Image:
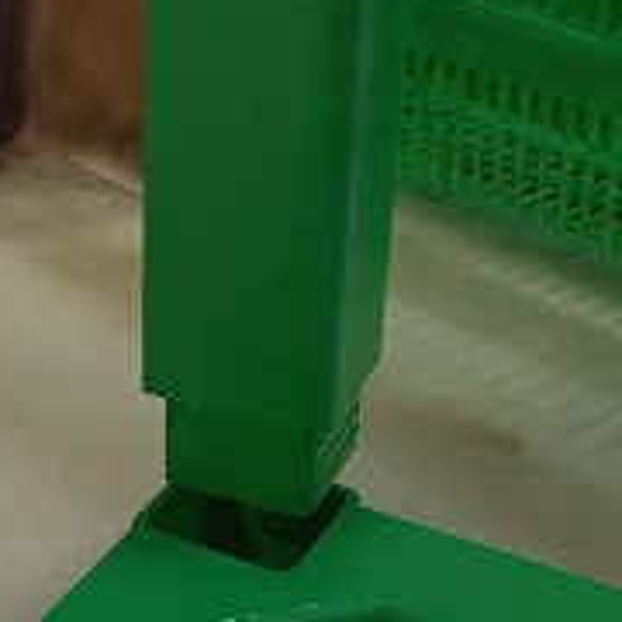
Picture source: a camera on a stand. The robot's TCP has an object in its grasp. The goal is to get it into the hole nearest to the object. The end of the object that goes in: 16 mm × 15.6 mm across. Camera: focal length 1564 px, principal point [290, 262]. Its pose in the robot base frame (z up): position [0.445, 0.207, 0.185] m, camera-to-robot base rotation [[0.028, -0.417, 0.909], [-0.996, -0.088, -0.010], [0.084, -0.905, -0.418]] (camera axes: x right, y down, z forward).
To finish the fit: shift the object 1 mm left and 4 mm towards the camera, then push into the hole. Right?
No. Swing the object's upper end 2° right and 2° away from the camera, pivoting on its lower end. Twist it 3° clockwise, as seen from its upper end. Then make that move, and push it straight in.
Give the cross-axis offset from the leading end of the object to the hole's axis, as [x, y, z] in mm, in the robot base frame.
[-4.4, 1.2, 0.0]
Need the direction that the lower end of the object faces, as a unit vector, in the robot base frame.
[0.04, -0.04, -1.00]
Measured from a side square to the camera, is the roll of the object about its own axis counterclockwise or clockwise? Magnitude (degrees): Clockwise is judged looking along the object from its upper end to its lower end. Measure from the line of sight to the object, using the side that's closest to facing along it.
21° clockwise
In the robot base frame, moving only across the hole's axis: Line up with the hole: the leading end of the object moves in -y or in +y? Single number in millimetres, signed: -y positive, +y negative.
-1
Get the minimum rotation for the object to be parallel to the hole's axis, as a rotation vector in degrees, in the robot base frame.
[2, 2, 0]
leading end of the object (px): [265, 462]
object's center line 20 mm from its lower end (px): [273, 292]
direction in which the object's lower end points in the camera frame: [-0.05, 0.89, 0.45]
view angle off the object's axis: 56°
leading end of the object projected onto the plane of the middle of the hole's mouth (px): [262, 486]
